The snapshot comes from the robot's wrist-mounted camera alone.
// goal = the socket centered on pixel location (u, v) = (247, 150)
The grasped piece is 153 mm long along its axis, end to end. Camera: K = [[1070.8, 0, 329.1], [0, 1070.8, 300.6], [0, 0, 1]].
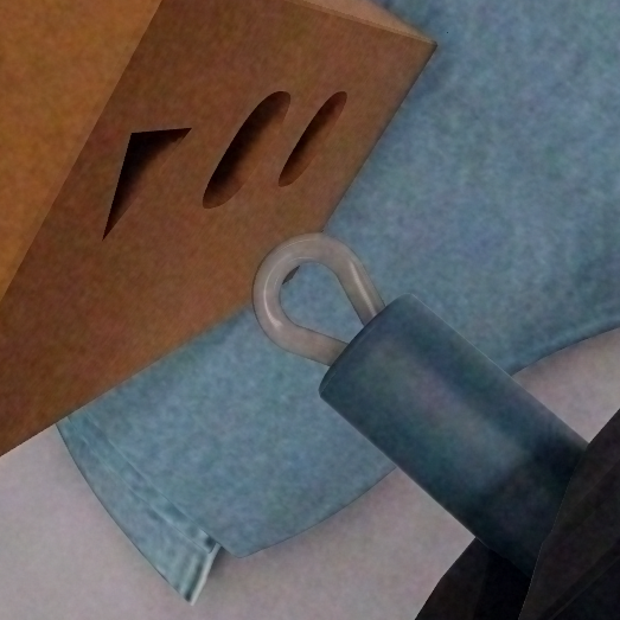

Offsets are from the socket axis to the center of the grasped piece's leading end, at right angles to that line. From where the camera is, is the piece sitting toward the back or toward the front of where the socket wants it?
front

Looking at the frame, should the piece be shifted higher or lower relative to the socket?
Higher

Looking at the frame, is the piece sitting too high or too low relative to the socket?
Too low

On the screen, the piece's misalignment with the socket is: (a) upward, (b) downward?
(b) downward

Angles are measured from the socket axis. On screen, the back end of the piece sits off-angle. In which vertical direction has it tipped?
Down

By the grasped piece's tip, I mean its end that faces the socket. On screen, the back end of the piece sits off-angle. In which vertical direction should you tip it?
Up

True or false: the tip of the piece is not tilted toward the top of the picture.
False
